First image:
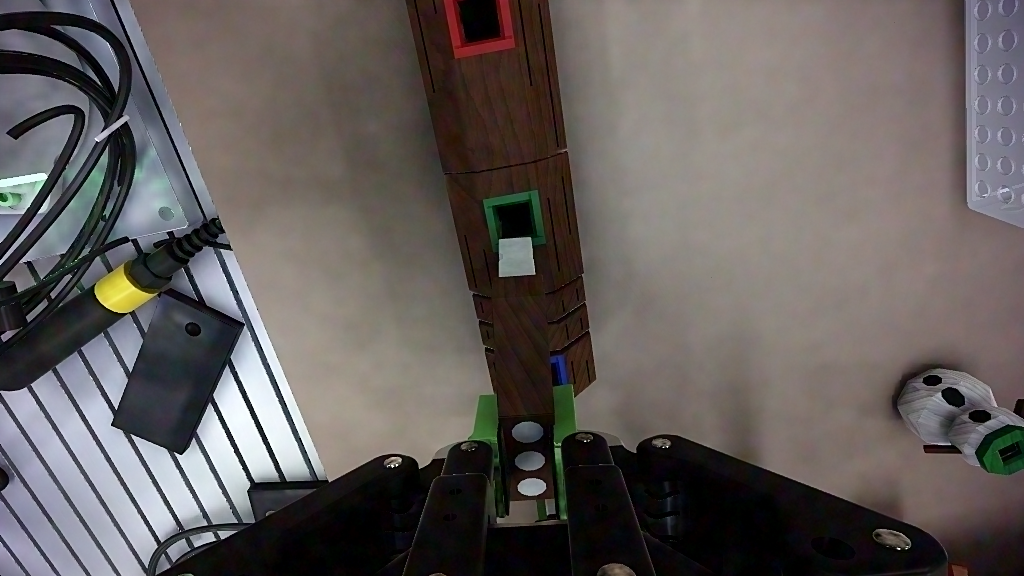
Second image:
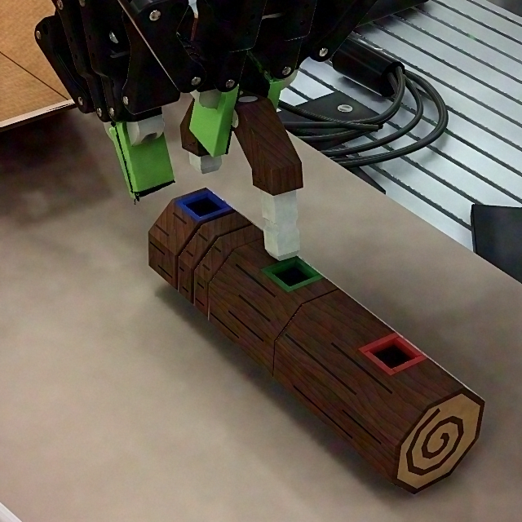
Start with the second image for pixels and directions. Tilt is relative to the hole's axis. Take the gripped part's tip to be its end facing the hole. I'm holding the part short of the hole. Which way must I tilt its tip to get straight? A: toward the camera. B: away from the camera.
B
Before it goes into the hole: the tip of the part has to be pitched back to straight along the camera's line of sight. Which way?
Away from the lens
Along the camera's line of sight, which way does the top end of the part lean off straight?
Away from the camera
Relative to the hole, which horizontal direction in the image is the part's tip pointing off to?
Right
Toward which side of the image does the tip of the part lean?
Right
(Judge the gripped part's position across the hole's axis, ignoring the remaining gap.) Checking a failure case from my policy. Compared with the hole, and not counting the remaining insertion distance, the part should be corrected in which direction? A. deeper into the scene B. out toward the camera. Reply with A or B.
B
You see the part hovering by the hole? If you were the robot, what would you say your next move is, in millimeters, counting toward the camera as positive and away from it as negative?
+7.9 mm
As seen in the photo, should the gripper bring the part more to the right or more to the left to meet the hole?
It should bring it more to the right.
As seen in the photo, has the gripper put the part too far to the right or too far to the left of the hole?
It has put it too far to the left.
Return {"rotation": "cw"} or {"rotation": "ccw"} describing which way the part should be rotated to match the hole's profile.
{"rotation": "ccw"}
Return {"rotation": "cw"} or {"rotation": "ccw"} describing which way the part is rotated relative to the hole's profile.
{"rotation": "cw"}
